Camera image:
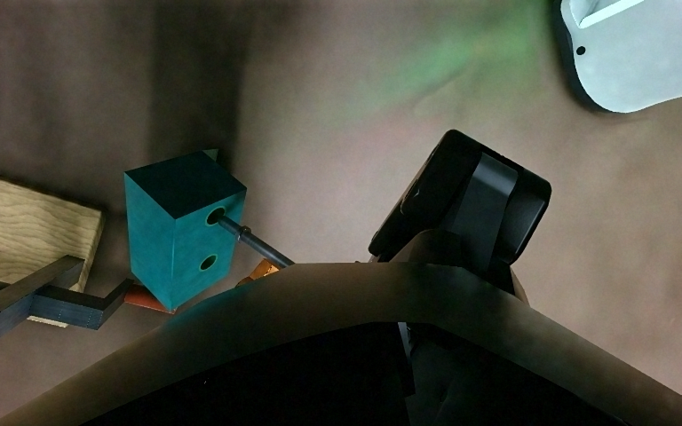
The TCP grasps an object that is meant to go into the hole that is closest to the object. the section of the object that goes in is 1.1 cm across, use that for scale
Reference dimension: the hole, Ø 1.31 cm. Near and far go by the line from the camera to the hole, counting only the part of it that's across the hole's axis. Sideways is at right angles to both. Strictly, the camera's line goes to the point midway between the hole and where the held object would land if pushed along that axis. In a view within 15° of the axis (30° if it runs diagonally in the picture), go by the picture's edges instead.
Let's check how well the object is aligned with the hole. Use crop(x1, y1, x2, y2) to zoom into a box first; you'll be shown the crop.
crop(170, 170, 270, 270)
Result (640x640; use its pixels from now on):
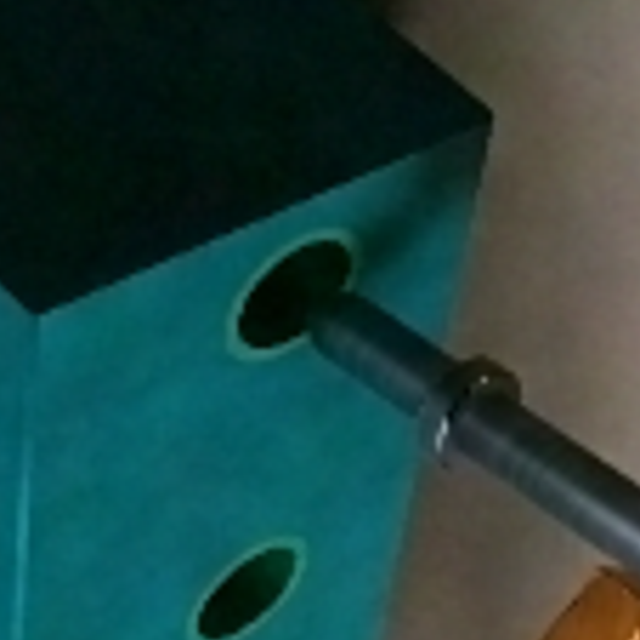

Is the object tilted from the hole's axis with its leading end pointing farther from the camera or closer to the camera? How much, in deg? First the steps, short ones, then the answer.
If it were straight, the object would be seen about 60° from end-on
It's seen about 55° from end-on
Its back end leans 60 - 55 = 5° closer to the camera, so its leading end points farther from the camera
Answer: 5° farther

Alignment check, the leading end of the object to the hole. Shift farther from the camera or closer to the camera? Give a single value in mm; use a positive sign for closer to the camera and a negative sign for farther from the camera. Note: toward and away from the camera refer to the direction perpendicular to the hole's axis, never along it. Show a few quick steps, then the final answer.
Leading end at (322, 311), hole at (295, 295)
Gap along the axis ≈ 1.4 mm
Pushed straight in, it lands at (313, 303)
Its miss has a component of 18.7 px farther from the camera
Scale that way ≈ 5.27 px/mm
Offset = 18.7 / 5.27 = 3.5 mm
Answer: 3.5
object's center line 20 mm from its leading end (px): (467, 412)
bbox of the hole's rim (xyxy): [238, 240, 349, 349]
